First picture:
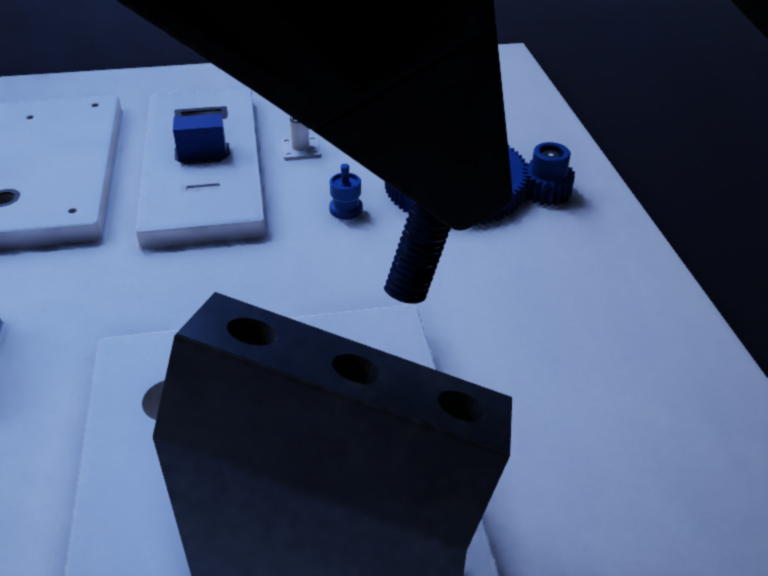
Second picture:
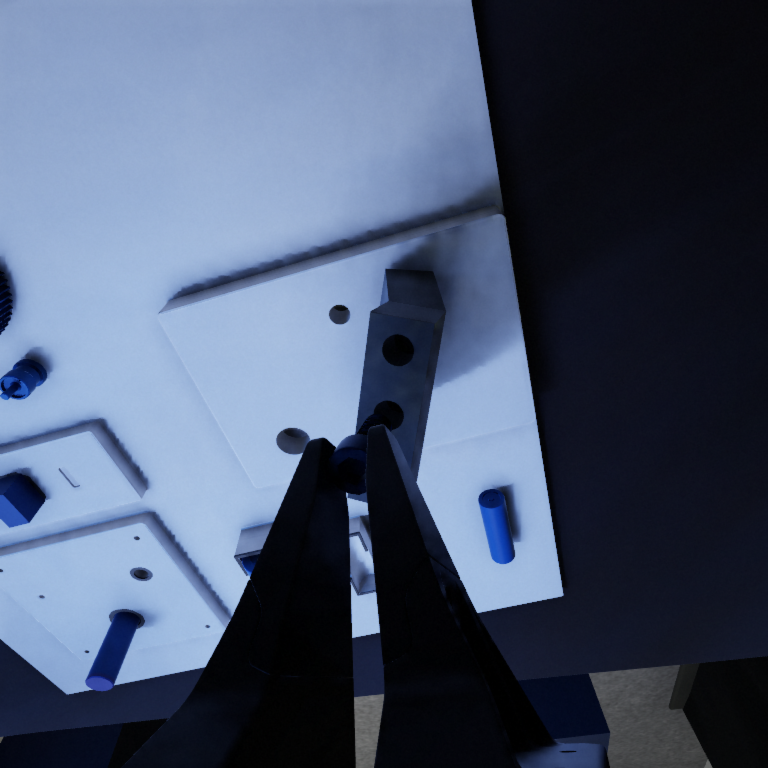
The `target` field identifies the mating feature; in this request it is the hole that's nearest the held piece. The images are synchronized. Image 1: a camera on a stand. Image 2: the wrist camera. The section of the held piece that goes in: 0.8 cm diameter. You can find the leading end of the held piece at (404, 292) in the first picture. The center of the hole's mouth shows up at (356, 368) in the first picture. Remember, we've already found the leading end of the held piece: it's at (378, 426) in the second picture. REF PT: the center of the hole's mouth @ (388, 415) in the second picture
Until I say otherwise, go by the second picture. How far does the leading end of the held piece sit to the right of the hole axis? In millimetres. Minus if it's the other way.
2

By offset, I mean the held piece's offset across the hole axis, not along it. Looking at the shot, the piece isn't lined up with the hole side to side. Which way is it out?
Right
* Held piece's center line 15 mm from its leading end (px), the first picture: (429, 221)
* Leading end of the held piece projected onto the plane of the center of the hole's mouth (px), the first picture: (375, 378)
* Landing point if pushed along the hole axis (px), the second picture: (393, 404)

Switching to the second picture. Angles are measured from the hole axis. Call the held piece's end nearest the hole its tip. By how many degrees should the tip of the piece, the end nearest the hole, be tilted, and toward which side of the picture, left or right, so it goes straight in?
3° to the right

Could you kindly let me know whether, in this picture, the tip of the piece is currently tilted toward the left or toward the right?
The tip is tilted toward the left.
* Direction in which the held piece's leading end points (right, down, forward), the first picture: [-0.28, 0.85, 0.45]
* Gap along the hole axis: 19 mm

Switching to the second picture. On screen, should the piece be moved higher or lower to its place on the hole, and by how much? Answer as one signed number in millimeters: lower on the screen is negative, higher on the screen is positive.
-4 mm

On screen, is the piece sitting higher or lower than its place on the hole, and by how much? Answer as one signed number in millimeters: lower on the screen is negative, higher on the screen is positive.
+4 mm
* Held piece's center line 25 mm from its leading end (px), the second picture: (356, 465)
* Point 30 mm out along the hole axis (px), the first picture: (402, 232)
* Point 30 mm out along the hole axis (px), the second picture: (362, 453)
